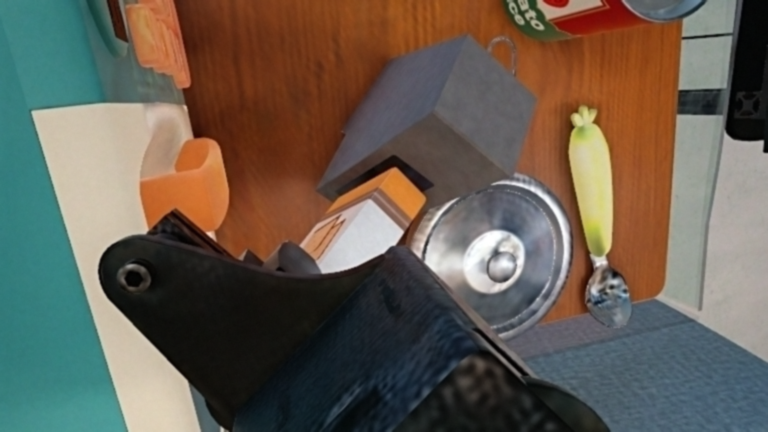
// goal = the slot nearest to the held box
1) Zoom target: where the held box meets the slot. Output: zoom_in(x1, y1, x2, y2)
zoom_in(260, 140, 480, 360)
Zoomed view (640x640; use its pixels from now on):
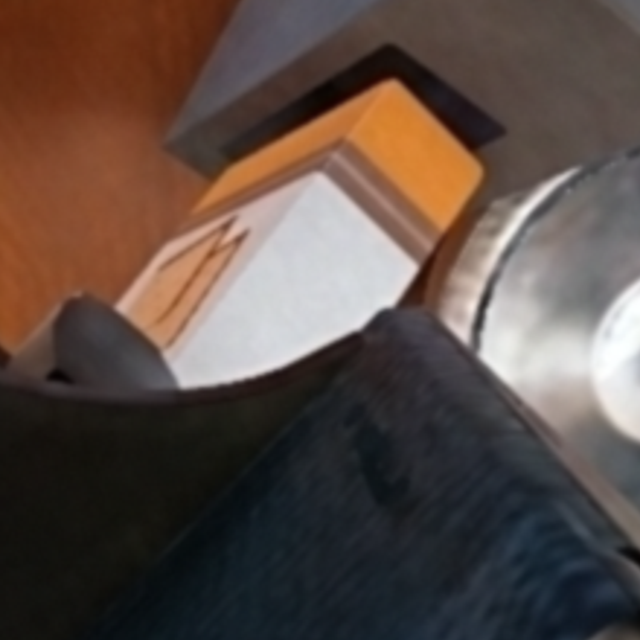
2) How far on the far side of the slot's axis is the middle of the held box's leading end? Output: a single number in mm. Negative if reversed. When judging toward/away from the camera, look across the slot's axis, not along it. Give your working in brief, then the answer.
Leading end at x=349, y=165, slot at x=350, y=142
Gap along the axis ≈ 6.5 mm
Pushed straight in, it lands at x=366, y=128
Its miss has a component of 19.4 px nearer to the camera
Scale that way ≈ 3.56 px/mm
Offset = 19.4 / 3.56 = 5.4 mm
=> -5.4
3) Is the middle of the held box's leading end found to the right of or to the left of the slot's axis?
right
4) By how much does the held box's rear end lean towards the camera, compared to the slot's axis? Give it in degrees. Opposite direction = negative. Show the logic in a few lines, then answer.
If it were straight, the held box would be seen about 61° from end-on
It's seen about 60° from end-on
Its rear end leans 61 - 60 = 1° nearer to the camera, so its leading end points further from the camera
=> 1
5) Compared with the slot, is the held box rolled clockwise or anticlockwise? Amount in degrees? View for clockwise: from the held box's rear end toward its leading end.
0°
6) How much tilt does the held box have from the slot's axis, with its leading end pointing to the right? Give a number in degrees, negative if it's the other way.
11
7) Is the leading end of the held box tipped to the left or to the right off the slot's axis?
right
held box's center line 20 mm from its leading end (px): x=270, y=270
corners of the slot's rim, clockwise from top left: x=215, y=150, x=390, y=40, x=511, y=132, x=319, y=221
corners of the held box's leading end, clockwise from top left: x=231, y=162, x=395, y=70, x=492, y=168, x=313, y=240
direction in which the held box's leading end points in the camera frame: [0.52, -0.71, 0.48]
